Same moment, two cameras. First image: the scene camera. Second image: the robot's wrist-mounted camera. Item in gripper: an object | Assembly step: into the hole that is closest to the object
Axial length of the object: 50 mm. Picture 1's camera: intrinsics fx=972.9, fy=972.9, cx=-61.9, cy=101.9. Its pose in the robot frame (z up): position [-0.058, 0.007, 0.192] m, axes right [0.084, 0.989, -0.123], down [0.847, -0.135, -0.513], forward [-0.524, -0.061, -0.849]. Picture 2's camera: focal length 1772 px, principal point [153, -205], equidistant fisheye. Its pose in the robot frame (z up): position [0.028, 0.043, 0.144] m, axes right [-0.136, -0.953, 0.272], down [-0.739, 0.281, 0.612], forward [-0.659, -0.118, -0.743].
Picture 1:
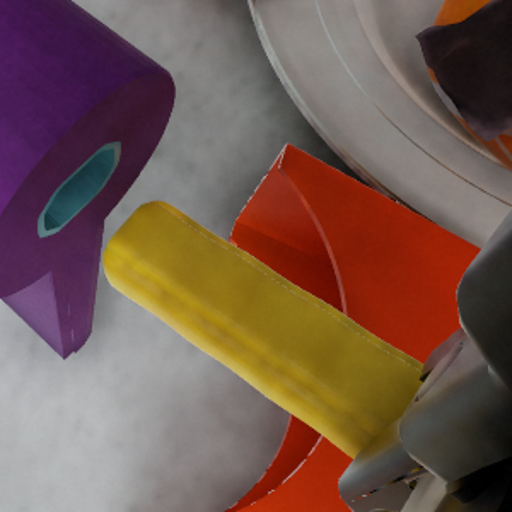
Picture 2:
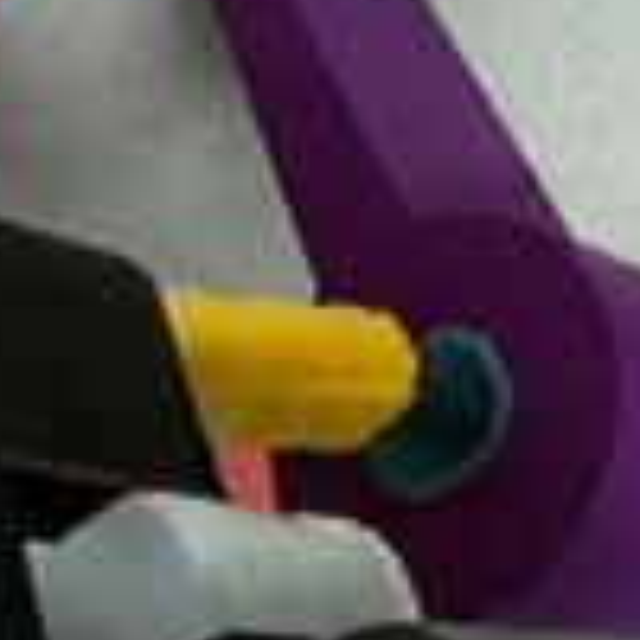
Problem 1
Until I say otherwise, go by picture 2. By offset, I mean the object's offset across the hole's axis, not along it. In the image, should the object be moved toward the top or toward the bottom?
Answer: Bottom
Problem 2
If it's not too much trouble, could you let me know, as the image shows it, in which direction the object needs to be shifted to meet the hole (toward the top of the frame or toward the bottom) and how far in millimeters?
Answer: Toward the bottom of the frame, 1.4 mm
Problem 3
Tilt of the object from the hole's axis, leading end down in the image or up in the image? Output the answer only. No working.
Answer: up
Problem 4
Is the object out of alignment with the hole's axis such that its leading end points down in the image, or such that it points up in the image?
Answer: up
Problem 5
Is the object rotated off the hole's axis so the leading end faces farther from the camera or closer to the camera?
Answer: farther
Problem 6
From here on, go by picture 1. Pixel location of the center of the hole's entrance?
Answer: [79, 189]
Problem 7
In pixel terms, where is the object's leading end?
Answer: [124, 234]
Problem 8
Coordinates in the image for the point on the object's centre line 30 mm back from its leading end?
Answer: [331, 373]
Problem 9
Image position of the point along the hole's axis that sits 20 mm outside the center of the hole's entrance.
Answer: [197, 289]
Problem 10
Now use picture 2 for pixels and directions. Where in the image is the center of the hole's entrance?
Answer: [433, 414]
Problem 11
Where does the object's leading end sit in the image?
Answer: [369, 379]
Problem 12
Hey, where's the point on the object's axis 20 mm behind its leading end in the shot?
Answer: [218, 373]
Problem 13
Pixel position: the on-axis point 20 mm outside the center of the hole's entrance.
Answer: [290, 374]
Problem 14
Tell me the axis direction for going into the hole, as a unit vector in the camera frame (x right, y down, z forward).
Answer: [0.69, 0.41, 0.59]
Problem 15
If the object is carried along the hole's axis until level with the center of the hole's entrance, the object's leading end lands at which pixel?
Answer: [422, 395]
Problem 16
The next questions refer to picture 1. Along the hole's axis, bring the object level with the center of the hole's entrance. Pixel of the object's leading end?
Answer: [80, 196]
